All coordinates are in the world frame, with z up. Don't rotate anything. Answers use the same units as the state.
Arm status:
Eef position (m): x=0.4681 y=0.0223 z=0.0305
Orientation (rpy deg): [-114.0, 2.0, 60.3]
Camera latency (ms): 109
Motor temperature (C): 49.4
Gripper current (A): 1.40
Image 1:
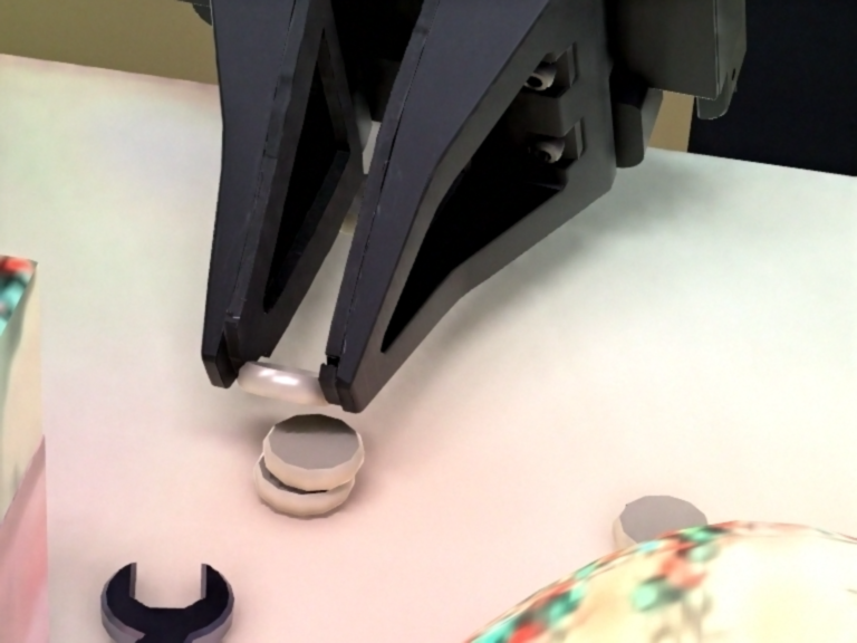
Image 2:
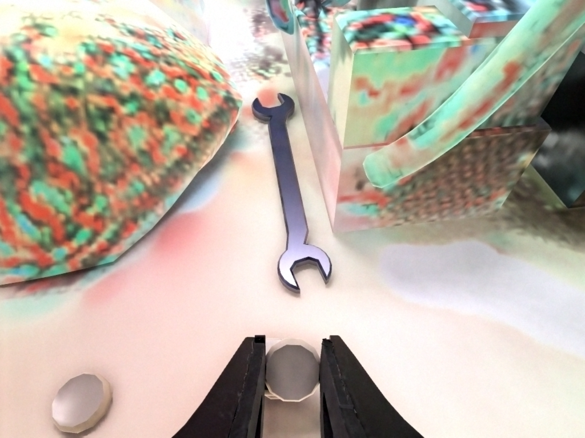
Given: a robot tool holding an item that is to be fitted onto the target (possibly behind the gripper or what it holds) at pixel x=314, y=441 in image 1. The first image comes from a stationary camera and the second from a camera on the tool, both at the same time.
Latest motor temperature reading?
49.4 C
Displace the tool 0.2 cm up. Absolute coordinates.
x=0.4681 y=0.0223 z=0.0325
